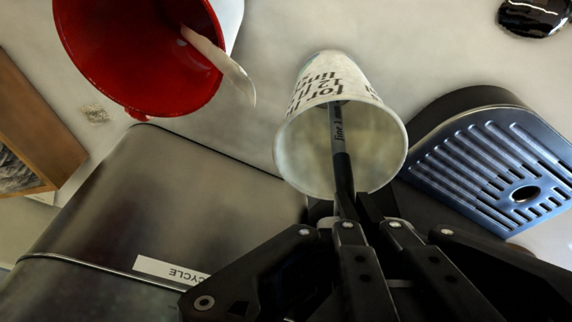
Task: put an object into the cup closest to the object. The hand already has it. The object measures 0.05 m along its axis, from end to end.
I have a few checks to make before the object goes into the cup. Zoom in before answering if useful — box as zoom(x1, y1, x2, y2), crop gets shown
zoom(250, 20, 500, 270)
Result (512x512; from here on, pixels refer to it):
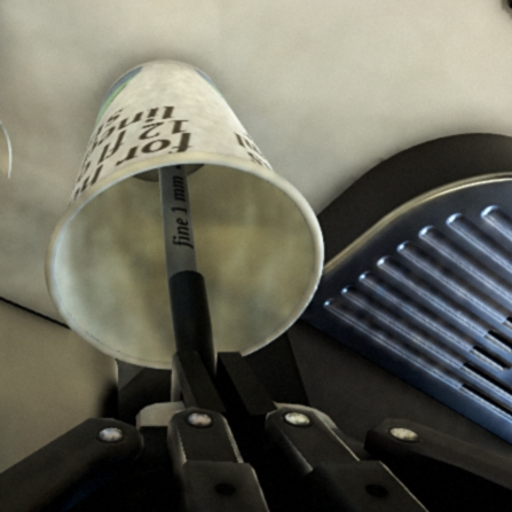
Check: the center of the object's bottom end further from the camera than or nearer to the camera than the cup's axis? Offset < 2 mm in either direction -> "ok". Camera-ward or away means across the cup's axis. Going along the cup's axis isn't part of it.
ok
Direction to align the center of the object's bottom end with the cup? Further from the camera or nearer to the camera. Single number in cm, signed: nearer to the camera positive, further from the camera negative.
0.06
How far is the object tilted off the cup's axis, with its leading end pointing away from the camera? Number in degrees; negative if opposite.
-8
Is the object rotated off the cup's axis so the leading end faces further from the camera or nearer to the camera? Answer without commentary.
Nearer
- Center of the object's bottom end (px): [186, 282]
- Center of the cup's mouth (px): [180, 279]
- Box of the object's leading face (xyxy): [167, 270, 205, 294]
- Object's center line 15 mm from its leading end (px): [191, 318]
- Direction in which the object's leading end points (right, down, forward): [0.02, -0.75, 0.66]
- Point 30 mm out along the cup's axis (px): [189, 345]
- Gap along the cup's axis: 0.15 cm
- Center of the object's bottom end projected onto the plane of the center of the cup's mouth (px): [185, 279]
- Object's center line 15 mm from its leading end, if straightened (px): [190, 314]
